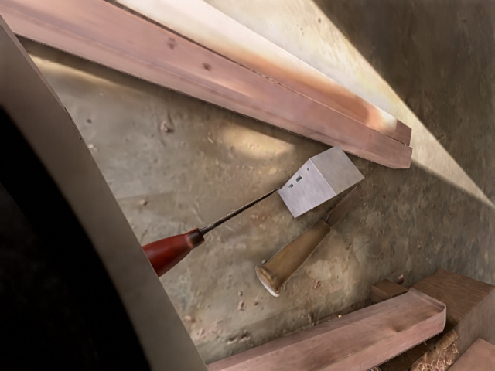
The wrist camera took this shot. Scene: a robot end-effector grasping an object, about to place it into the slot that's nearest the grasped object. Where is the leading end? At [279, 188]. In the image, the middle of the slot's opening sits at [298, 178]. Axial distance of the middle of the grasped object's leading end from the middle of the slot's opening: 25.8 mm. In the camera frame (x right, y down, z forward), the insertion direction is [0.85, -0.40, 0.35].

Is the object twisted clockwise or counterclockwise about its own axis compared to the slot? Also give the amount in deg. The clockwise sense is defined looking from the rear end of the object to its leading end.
Hard to tell from this view: probably between 39 degrees clockwise and 1 degree clockwise. A closer look or another angle would help.

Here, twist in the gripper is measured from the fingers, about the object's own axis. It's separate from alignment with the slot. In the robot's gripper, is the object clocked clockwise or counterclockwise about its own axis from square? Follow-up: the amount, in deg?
Can't tell exactly from this view: somewhere between 15 degrees clockwise and 24 degrees counterclockwise. A closer look or another angle would help.

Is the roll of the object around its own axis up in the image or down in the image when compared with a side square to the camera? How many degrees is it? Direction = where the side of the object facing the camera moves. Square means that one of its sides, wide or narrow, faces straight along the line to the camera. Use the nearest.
Can't tell exactly from this view: somewhere between 15 degrees up and 24 degrees down. I'd look again from closer, or from another side.

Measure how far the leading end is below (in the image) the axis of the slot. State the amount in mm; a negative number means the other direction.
0.1

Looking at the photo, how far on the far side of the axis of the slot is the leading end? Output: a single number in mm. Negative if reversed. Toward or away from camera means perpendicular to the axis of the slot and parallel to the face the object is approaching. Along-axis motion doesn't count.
-0.1

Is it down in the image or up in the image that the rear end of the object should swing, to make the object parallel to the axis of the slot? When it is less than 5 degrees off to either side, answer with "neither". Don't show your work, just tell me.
neither

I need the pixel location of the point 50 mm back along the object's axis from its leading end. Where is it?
[238, 210]

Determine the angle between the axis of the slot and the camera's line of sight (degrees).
54 degrees

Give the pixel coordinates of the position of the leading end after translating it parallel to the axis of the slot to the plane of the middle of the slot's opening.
[298, 178]
